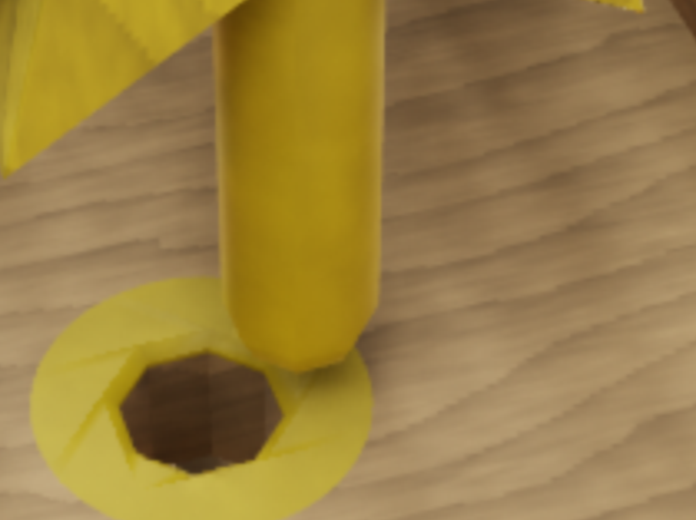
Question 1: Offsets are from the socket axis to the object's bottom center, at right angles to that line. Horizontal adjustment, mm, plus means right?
-7.1 mm
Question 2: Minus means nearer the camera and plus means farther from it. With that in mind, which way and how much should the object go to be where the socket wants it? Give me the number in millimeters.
-3.6 mm
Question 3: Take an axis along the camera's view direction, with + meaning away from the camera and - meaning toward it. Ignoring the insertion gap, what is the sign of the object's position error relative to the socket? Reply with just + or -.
+
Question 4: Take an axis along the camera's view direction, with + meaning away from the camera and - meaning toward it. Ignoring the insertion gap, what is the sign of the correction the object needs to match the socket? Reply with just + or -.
-
